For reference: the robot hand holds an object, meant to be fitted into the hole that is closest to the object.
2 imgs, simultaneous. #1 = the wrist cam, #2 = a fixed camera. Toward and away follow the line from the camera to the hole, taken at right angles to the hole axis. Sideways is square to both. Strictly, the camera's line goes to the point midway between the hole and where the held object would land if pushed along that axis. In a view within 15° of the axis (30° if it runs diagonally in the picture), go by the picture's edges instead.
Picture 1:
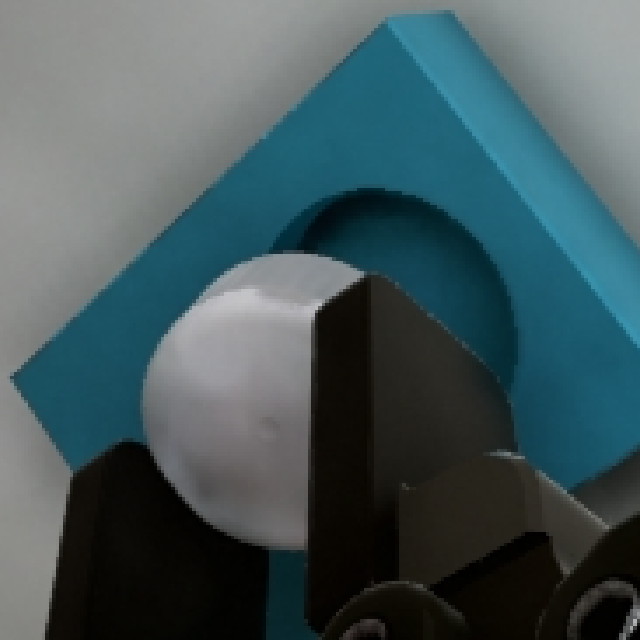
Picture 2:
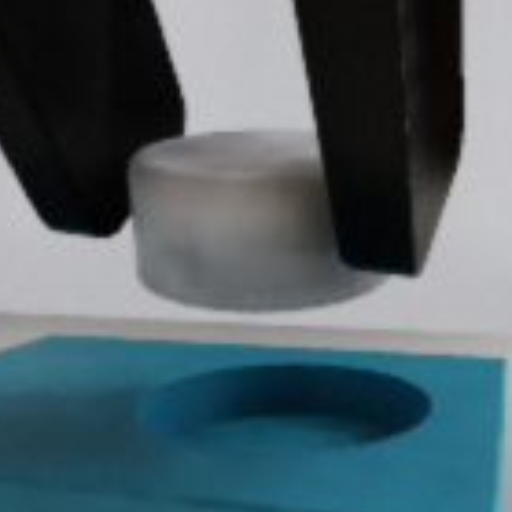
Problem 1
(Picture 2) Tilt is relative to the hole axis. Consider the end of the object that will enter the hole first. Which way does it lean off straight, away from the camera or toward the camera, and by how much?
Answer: Away from the camera, 14°
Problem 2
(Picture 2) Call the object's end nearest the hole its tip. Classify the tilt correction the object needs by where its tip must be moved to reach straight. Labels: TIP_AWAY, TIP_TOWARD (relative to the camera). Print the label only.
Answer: TIP_TOWARD
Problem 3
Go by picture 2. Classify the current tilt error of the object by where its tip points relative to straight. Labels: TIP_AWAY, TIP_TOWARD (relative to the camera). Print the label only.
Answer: TIP_AWAY
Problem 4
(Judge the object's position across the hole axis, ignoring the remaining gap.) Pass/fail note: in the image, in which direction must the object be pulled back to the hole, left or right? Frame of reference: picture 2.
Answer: Right
